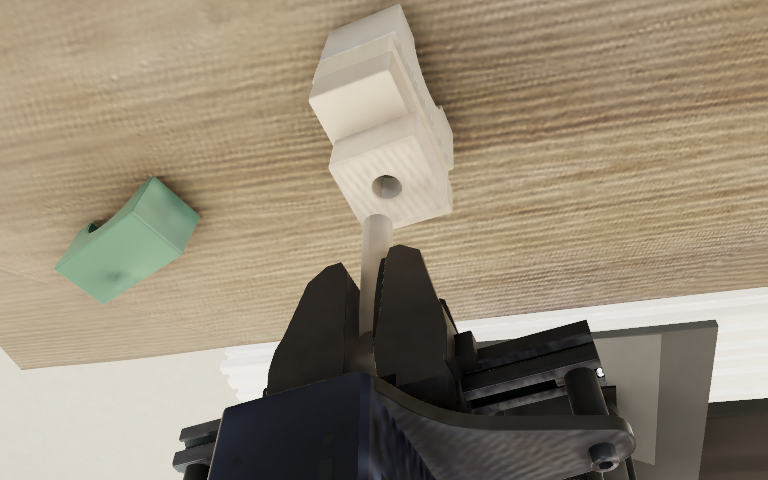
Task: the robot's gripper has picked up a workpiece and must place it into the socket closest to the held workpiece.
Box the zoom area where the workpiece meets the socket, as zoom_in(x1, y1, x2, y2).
zoom_in(300, 160, 460, 320)
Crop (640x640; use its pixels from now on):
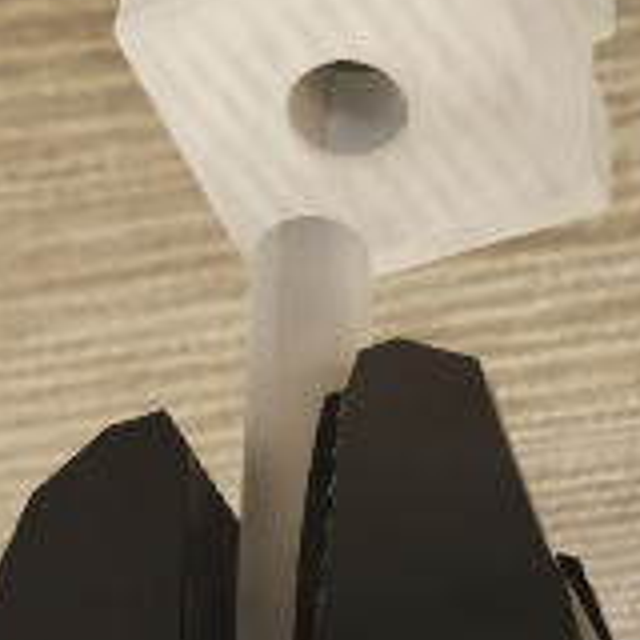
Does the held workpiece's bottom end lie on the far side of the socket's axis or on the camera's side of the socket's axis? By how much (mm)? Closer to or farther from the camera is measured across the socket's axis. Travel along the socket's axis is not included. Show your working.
Leading end at (310, 260), socket at (346, 113)
Gap along the axis ≈ 15.4 mm
Pushed straight in, it lands at (324, 143)
Its miss has a component of 32.2 px away from the camera
Scale that way ≈ 10.01 px/mm
Offset = 32.2 / 10.01 = 3.2 mm
Answer: far side, 3.2 mm
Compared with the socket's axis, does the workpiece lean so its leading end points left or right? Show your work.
Leading end at (310, 260)
20 mm back along its center line: (308, 434)
If it were straight, that would be at (289, 435)
The difference has a component of 19.0 px right
At about 14.07 px/mm, that's 19.0 / 14.07 = 1.4 mm
Its back end leans asin(1.4 / 20) = 4° that way, so its leading end points left
Answer: left
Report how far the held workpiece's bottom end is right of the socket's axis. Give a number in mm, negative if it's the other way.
-1.5
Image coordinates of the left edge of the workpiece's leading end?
(251, 256)
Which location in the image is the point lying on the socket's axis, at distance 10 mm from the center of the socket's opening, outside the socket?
(338, 187)
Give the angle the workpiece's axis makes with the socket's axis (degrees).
4°
